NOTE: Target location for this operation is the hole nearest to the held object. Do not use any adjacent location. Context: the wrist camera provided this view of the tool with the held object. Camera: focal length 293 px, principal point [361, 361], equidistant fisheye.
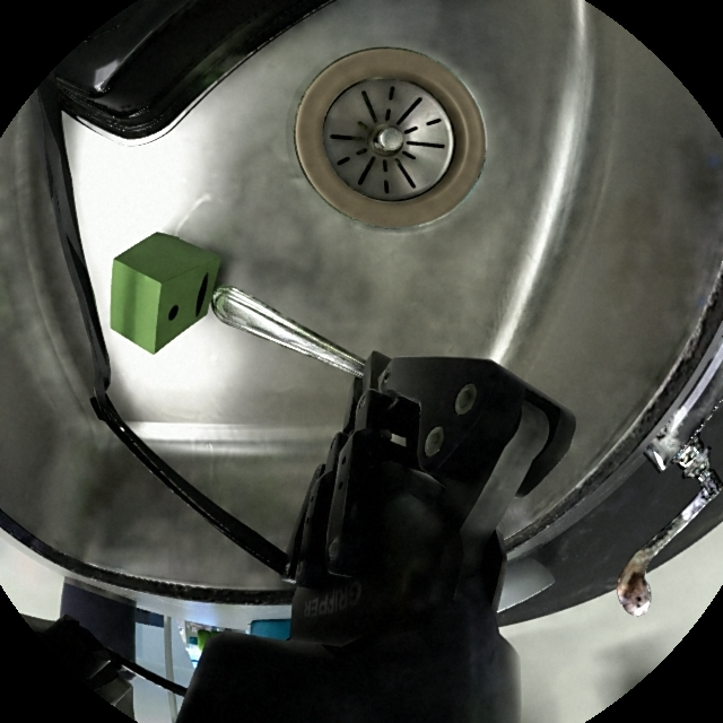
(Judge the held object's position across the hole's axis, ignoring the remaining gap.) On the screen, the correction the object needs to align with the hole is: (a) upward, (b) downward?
(b) downward

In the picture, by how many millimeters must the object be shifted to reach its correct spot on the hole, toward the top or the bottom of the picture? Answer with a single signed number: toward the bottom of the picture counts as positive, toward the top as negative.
+2 mm
